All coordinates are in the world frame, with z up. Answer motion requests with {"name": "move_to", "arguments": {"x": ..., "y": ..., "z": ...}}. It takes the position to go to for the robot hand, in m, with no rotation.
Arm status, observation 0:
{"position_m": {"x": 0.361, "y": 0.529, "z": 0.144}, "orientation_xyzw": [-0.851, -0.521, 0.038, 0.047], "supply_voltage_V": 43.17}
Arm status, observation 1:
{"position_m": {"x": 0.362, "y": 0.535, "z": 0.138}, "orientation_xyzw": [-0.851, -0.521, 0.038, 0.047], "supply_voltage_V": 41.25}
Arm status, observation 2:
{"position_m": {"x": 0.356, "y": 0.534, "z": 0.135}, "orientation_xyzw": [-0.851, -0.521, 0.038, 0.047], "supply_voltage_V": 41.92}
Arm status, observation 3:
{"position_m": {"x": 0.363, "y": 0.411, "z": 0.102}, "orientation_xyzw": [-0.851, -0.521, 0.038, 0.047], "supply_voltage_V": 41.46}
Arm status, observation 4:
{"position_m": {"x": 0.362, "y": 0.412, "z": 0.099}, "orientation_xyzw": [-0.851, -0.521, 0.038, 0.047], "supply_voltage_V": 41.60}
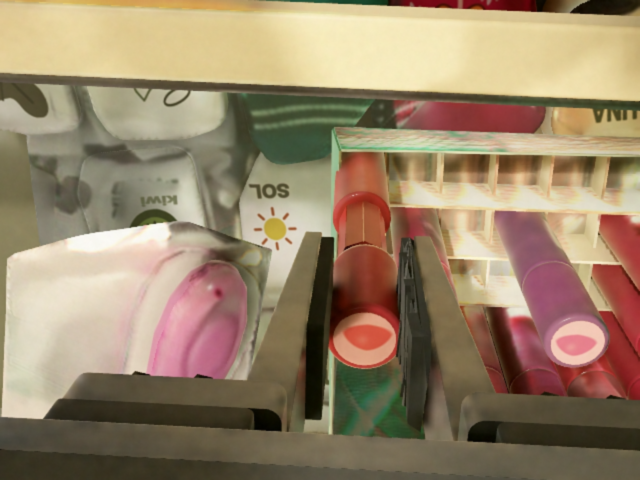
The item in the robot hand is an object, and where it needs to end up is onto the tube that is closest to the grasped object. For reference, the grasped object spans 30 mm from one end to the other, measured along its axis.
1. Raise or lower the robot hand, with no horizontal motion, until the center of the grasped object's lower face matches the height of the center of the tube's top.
{"name": "move_to", "arguments": {"x": 0.362, "y": 0.412, "z": 0.098}}
